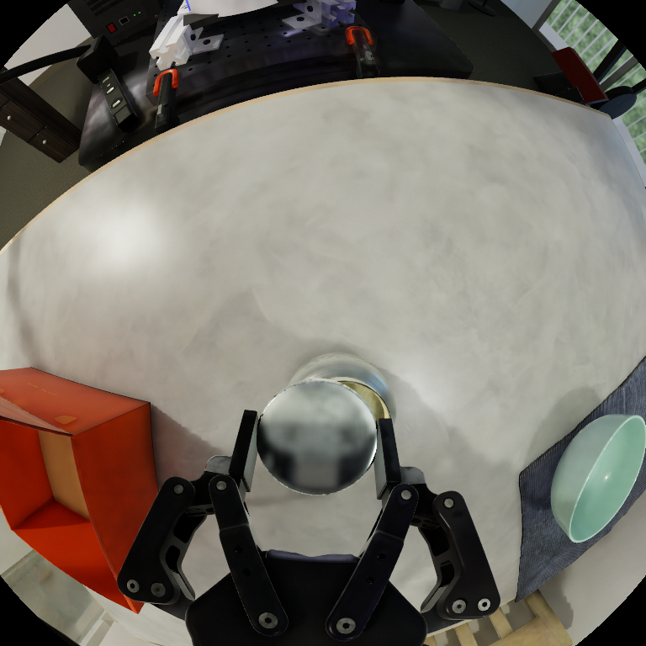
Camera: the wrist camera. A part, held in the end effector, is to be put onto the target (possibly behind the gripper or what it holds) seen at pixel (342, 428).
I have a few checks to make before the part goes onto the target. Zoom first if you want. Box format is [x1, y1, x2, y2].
[170, 280, 420, 530]
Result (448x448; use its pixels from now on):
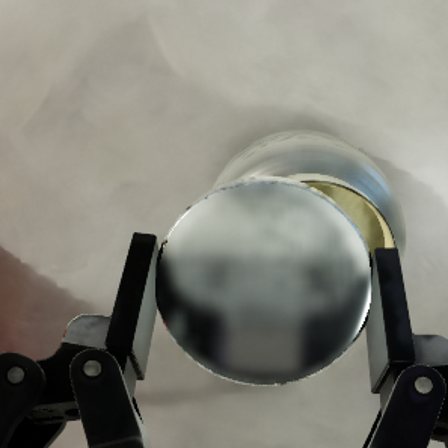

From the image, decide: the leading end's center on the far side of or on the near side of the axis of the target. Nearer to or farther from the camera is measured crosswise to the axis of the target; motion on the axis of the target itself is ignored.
Near side

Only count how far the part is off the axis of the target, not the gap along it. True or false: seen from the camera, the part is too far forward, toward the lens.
True

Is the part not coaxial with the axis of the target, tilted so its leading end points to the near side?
No

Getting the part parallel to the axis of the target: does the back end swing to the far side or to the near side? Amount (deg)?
7° to the far side
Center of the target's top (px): (309, 266)
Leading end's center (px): (264, 278)
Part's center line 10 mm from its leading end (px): (264, 287)
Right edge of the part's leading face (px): (368, 265)
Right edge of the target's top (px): (398, 254)
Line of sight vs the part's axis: 15°
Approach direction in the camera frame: [-0.01, 0.01, 1.00]
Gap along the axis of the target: 11.2 mm
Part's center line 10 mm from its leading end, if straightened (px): (264, 290)
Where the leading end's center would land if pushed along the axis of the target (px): (265, 265)
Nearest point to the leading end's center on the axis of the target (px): (312, 279)
